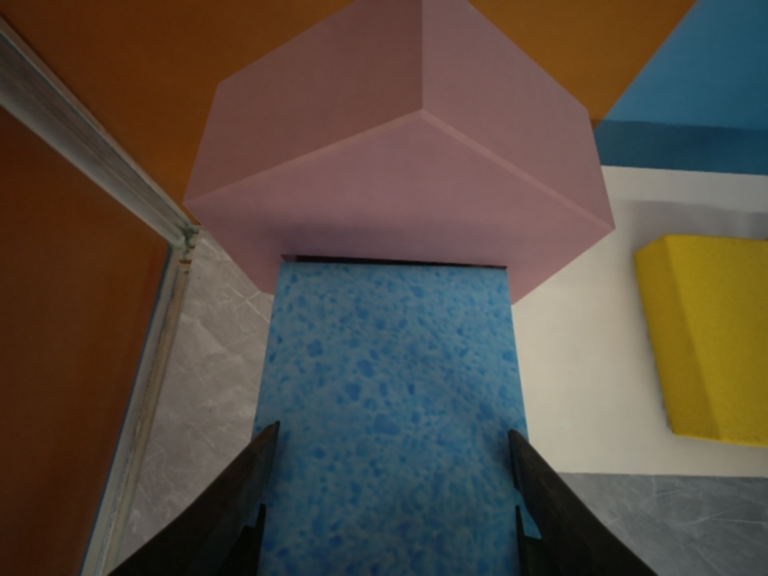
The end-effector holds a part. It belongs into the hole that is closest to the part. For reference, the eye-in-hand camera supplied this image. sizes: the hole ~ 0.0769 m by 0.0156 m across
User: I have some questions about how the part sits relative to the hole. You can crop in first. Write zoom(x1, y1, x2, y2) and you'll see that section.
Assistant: zoom(230, 146, 660, 576)
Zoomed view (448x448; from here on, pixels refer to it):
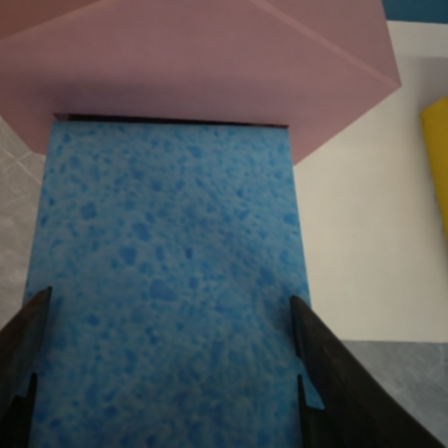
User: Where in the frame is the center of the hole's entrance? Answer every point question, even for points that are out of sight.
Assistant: (170, 128)
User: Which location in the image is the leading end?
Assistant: (168, 131)
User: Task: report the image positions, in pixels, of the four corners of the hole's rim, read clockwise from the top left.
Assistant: (53, 111), (291, 125), (274, 142), (63, 131)
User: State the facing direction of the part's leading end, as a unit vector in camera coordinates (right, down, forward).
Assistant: [0.03, -0.91, 0.41]
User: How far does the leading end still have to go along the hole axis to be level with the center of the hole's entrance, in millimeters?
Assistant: 1 mm
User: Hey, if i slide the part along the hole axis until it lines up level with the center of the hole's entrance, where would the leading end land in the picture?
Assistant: (168, 128)
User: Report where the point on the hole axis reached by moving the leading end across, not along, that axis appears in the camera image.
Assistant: (170, 131)
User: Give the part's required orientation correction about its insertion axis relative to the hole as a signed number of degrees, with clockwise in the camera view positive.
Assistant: 4°
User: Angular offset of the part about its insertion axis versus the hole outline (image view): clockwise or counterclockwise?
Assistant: counterclockwise
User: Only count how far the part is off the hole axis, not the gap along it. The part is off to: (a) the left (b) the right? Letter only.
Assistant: a
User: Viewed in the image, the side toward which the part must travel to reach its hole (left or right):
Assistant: Right
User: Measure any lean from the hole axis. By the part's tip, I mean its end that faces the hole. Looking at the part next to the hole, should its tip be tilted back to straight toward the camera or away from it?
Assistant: Its tip should be tilted back toward the camera.
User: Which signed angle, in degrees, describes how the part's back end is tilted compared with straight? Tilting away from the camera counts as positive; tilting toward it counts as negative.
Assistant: -4°
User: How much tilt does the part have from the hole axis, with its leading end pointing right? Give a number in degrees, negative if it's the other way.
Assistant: 0
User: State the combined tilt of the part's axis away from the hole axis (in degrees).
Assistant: 4 degrees
